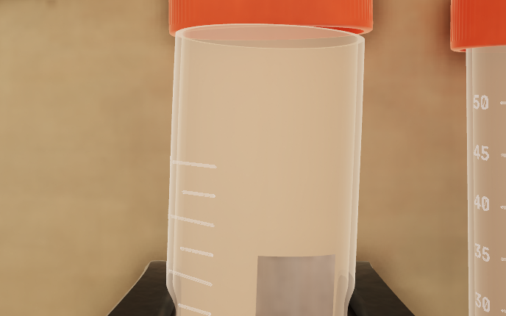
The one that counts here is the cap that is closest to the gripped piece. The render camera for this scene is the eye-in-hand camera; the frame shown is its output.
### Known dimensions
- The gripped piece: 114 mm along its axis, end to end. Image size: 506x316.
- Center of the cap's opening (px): [270, 33]
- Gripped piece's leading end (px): [269, 37]
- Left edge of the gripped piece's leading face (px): [176, 34]
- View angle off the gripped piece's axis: 83 degrees
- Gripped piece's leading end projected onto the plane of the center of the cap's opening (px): [269, 29]
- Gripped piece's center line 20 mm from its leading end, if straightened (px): [271, 163]
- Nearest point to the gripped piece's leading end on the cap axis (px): [270, 41]
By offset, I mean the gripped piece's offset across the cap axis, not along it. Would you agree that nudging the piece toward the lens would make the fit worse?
Yes
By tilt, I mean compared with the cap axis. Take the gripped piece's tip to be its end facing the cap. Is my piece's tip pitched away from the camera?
Yes.
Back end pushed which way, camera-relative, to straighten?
Away from the camera.
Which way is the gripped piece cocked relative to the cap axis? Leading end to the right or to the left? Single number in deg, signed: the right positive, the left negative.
+3
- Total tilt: 5 degrees
